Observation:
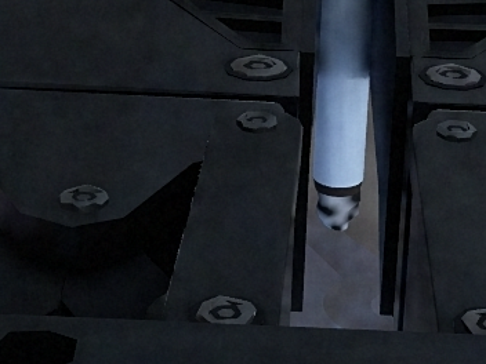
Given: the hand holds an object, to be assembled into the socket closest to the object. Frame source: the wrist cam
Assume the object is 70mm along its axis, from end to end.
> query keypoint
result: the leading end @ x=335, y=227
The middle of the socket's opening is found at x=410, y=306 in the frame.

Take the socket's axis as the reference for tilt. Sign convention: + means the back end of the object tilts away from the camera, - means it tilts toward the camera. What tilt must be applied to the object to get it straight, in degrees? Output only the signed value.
+4
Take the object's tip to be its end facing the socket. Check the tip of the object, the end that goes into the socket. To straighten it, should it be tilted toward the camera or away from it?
Toward the camera
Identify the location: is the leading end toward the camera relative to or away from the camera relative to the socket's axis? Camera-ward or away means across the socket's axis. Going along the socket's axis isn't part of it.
away
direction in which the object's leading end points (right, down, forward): [-0.05, 0.95, 0.31]
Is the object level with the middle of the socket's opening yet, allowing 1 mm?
no
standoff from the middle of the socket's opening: 9.3 mm
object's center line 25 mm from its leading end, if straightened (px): x=344, y=46
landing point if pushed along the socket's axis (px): x=332, y=291
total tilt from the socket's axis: 4 deg
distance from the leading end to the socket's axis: 10.9 mm
